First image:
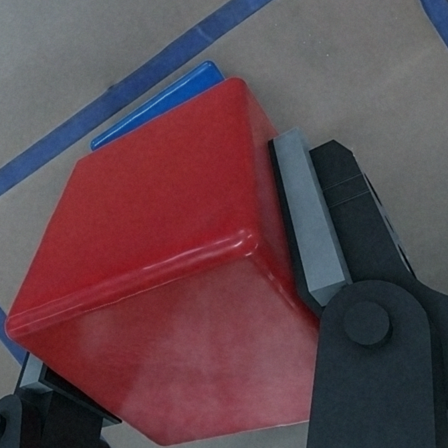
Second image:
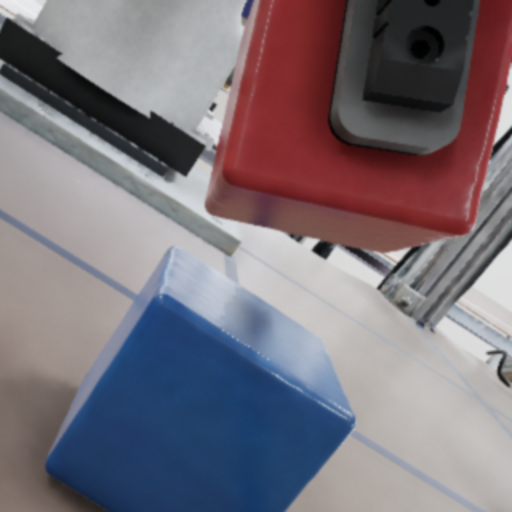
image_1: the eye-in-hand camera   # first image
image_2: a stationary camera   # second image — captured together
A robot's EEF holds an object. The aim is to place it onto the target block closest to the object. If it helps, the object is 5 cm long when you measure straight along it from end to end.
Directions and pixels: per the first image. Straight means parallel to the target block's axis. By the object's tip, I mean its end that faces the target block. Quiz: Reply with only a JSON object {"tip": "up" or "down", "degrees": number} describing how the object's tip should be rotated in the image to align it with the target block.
{"tip": "down", "degrees": 26.8}
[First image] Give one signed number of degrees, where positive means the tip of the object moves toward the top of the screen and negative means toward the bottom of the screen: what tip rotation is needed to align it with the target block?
-26.8
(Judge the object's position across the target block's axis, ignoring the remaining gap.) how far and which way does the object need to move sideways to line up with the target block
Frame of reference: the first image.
2.4 mm left
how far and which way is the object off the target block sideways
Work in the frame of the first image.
2.4 mm right
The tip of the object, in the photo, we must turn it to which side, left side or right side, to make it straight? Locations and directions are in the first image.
left
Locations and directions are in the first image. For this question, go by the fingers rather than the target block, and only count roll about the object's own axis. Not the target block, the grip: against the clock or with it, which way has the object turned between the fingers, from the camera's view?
with
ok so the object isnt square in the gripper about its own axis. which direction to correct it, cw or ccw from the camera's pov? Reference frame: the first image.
ccw
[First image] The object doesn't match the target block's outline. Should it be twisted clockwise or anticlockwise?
anticlockwise
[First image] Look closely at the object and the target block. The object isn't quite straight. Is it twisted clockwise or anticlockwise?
clockwise
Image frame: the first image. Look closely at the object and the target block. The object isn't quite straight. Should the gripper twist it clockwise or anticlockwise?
anticlockwise
